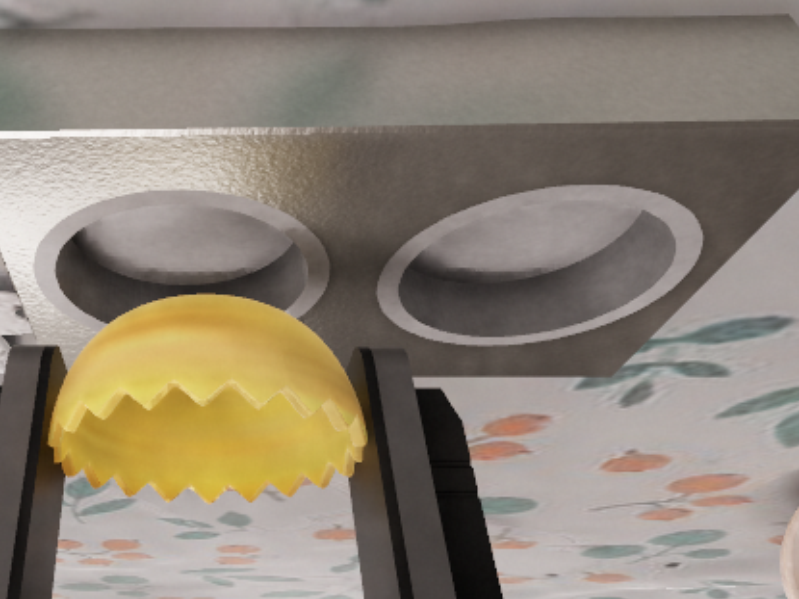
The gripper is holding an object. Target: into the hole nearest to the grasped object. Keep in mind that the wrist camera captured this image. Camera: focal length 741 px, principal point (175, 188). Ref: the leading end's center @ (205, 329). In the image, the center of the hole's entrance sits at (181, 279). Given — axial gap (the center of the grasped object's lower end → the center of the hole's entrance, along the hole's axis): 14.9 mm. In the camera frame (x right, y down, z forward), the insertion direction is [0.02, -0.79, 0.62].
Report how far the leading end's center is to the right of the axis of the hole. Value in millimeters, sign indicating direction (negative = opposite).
4.3

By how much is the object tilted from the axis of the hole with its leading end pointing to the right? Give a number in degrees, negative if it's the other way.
0

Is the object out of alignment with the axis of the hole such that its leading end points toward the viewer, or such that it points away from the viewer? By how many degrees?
1° toward

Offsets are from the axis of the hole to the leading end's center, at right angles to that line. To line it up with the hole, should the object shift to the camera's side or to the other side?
the other side
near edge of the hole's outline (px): (179, 204)
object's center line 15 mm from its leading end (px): (206, 418)
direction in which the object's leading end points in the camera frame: [0.02, -0.79, 0.61]
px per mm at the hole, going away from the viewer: 2.8
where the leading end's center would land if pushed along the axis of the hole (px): (204, 253)
